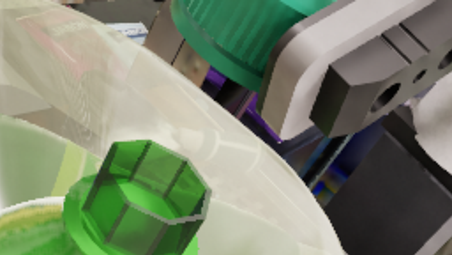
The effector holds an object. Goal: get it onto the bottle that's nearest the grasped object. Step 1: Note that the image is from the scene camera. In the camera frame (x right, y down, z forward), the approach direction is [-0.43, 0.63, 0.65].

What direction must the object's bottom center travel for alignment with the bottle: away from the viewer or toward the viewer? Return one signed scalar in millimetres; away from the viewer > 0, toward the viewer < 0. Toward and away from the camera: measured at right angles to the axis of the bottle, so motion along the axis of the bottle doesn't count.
-3
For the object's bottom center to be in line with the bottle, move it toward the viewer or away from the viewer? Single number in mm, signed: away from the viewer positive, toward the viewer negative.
-3
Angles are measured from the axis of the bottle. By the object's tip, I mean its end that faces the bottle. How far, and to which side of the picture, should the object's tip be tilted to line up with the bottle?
2° to the right
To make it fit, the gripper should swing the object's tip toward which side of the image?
Right
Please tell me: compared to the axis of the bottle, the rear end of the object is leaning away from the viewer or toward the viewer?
Away
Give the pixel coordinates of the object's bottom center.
(244, 43)
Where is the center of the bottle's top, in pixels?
(159, 179)
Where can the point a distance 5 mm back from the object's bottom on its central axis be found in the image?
(258, 21)
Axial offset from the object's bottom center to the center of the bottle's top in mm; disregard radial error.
35 mm
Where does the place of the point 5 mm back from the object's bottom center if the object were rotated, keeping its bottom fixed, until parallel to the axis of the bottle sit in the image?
(257, 21)
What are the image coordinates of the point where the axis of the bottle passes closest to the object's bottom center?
(236, 46)
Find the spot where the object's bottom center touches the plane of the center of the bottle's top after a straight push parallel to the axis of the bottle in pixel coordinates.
(167, 176)
